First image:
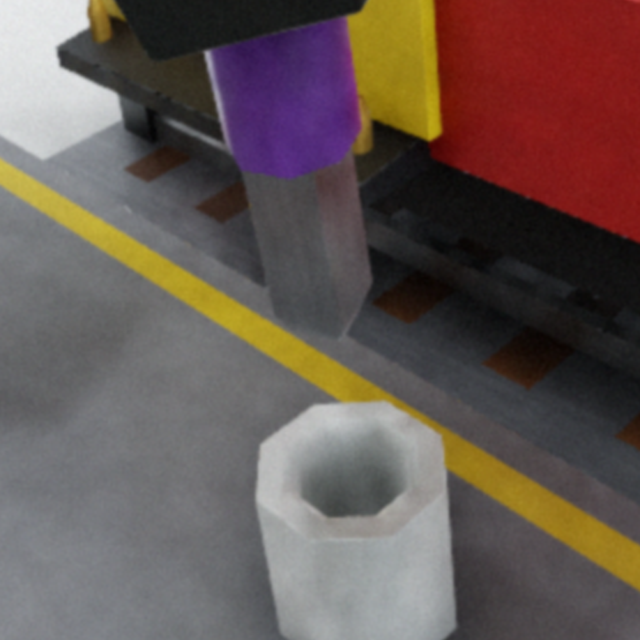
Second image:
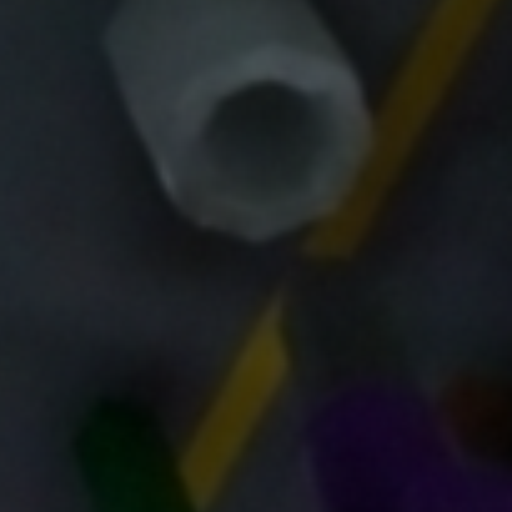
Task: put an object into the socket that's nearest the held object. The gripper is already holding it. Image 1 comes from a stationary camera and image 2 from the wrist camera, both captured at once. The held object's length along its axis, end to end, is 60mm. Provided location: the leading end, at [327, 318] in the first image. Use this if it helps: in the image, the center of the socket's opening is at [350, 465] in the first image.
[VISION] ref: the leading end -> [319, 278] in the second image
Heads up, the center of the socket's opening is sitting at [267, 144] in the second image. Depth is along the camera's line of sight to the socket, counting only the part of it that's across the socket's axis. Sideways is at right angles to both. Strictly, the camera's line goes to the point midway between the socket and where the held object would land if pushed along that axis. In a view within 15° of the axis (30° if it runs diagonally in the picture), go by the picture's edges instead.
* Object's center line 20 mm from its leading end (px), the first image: [299, 170]
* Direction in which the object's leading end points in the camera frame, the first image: [0.17, 0.77, 0.62]
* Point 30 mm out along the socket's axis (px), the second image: [362, 309]
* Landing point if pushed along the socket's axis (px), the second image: [246, 149]
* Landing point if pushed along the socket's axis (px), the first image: [347, 479]

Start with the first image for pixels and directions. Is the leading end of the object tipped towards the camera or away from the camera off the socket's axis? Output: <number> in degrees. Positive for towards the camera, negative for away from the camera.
-7

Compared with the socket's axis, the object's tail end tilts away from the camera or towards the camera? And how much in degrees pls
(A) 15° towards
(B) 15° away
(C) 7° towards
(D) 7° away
C

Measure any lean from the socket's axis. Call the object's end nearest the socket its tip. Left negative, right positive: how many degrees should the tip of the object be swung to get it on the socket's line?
-2°

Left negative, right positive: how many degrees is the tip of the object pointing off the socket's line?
2°

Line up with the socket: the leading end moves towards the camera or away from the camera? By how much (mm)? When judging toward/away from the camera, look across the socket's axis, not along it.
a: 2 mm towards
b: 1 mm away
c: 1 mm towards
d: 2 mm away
d

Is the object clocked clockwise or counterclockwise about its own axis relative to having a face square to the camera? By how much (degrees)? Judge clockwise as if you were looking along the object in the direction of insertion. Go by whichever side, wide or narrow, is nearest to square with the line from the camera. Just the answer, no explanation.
32° clockwise

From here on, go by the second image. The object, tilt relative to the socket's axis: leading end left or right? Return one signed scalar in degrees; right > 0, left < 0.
6

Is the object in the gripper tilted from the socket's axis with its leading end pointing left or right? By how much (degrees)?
6° right
